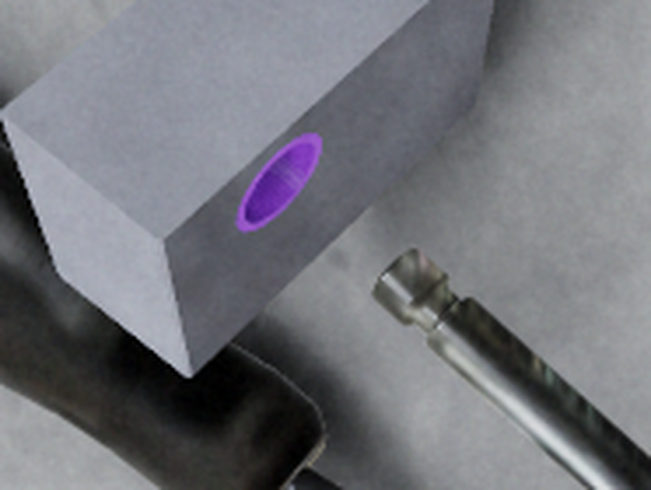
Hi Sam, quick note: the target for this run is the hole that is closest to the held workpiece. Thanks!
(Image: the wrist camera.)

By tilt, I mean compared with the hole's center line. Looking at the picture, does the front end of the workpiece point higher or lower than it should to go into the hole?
higher
